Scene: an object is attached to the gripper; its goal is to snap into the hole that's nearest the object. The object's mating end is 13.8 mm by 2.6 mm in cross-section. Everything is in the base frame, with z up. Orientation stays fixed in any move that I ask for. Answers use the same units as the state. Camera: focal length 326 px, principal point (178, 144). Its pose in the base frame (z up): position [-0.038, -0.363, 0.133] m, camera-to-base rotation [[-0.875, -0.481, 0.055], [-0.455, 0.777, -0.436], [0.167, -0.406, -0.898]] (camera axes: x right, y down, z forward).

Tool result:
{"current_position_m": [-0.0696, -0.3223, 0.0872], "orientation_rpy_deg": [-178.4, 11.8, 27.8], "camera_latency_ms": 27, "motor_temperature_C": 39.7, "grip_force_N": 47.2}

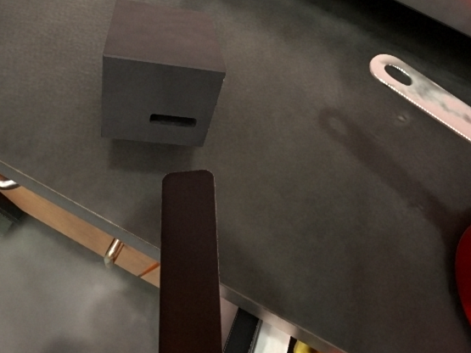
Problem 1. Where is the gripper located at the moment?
[-0.0696, -0.3223, 0.0872]
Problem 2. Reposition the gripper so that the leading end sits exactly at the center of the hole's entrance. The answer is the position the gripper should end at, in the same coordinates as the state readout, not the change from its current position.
[-0.0577, -0.3397, 0.0768]
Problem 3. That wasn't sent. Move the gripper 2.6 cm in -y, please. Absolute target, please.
[-0.0696, -0.3483, 0.0872]
